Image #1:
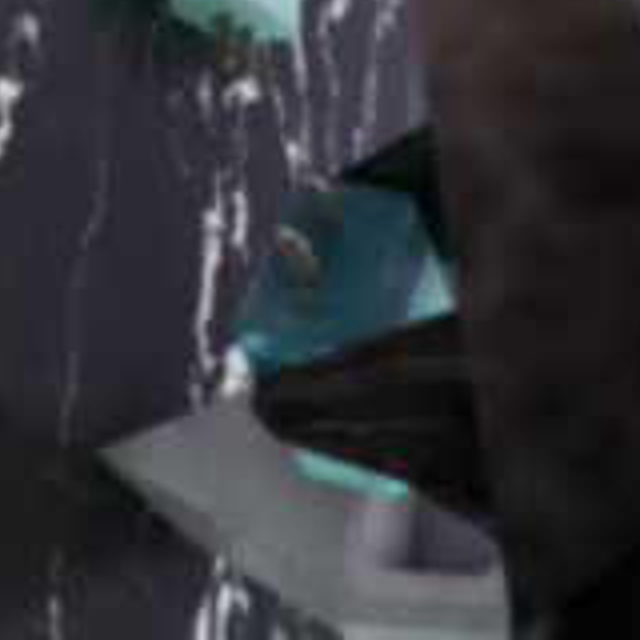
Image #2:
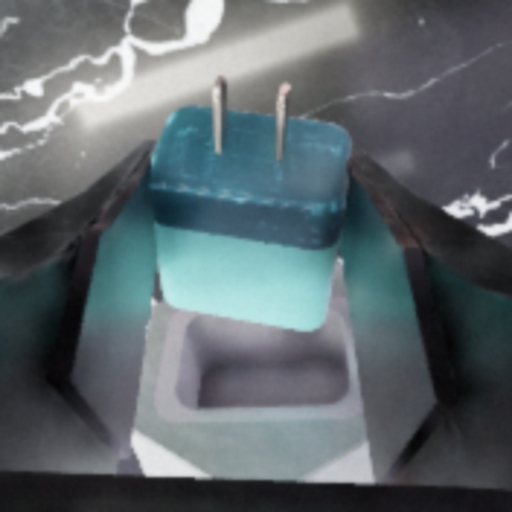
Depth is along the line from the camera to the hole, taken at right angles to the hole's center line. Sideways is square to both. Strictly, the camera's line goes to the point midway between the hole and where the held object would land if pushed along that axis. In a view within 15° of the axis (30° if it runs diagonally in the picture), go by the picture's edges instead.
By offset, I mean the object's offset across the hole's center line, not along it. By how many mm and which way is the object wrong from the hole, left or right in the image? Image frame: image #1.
1.6 mm left
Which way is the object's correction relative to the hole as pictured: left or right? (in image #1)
Right
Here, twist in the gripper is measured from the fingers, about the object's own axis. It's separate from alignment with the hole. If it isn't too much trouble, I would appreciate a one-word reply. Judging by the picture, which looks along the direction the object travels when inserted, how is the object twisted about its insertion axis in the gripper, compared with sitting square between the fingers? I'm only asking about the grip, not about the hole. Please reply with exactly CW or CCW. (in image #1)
CW
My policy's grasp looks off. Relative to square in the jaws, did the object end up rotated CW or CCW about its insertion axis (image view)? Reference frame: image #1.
CW
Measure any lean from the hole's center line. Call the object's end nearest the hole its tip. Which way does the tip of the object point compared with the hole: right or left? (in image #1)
Left
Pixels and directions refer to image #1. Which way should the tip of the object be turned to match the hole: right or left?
Right
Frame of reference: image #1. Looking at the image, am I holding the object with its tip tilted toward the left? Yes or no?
Yes
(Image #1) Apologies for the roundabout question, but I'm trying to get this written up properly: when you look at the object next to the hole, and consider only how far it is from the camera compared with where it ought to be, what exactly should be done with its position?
Move it closer to the camera
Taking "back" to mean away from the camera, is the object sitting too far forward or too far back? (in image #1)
too far back
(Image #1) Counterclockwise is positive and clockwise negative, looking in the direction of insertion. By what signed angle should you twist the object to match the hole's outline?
+9°
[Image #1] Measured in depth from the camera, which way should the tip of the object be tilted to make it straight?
Away from the camera
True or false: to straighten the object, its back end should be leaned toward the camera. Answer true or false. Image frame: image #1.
true
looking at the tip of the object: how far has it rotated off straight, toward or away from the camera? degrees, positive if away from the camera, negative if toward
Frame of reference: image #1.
-2°
